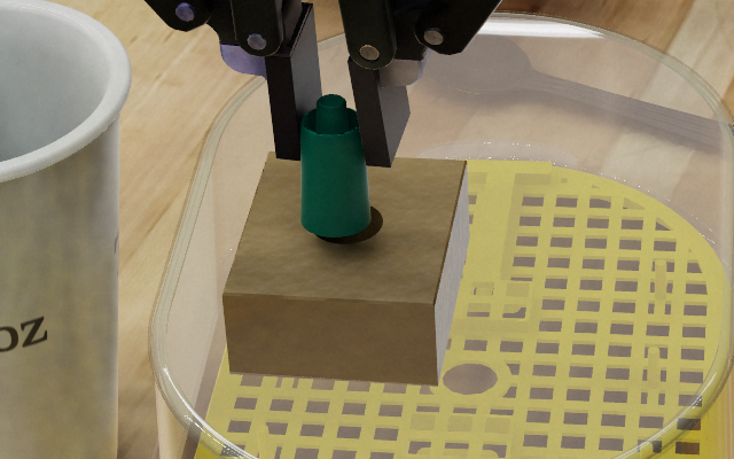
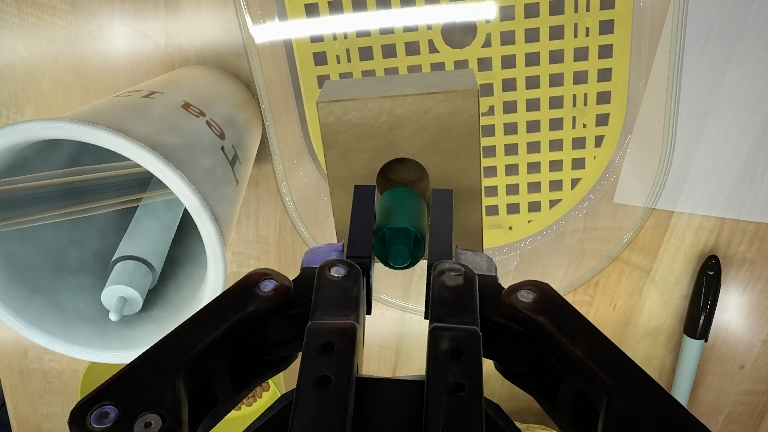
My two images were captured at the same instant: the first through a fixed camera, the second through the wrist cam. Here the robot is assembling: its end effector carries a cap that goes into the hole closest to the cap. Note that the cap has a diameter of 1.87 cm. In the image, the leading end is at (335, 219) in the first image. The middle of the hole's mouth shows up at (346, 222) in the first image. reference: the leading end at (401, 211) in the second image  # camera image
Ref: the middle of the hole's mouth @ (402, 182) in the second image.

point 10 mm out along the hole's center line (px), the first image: (344, 192)
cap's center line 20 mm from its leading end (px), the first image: (333, 154)
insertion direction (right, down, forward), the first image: [0.05, 0.81, 0.58]
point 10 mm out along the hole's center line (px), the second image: (402, 194)
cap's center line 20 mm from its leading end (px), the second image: (400, 234)
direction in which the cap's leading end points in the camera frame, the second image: [0.04, -0.39, 0.92]
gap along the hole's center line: 6.9 mm
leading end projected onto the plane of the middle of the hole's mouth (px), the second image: (401, 202)
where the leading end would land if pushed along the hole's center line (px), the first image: (337, 240)

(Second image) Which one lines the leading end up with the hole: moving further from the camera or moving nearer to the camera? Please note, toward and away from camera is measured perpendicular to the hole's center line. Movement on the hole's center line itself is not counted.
nearer

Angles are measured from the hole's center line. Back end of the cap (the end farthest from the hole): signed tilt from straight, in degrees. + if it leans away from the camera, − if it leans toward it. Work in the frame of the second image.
-4.6°

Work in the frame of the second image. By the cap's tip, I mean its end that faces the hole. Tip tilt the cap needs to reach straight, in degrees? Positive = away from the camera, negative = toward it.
-4.6°
